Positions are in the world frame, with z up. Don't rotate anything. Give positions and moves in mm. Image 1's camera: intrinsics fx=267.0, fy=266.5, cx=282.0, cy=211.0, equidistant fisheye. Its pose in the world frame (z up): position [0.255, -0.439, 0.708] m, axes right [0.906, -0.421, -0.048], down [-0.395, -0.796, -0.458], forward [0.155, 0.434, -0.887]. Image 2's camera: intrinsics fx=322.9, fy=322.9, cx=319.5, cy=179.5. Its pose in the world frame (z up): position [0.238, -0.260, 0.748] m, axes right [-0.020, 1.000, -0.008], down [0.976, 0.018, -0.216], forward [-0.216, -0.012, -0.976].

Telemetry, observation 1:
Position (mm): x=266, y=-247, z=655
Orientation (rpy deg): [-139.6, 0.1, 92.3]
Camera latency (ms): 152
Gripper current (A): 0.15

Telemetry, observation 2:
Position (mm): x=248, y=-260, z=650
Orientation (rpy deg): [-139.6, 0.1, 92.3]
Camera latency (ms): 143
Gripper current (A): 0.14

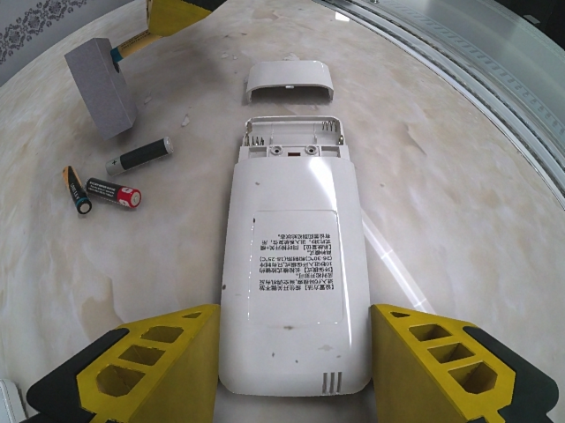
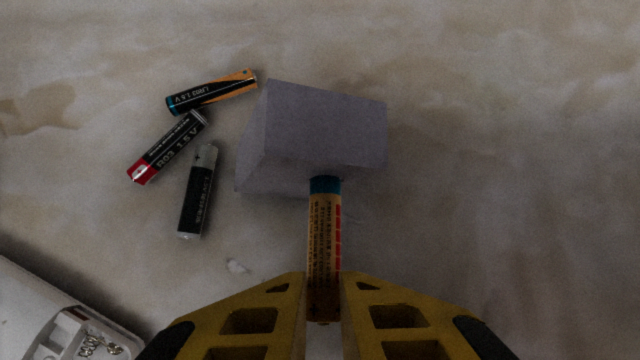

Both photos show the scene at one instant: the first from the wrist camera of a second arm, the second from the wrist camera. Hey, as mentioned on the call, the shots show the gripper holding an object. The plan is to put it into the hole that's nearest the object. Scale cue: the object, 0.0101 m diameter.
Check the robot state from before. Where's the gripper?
x=248, y=-260, z=650
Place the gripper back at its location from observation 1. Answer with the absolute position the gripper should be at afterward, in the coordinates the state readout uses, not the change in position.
x=266, y=-247, z=655
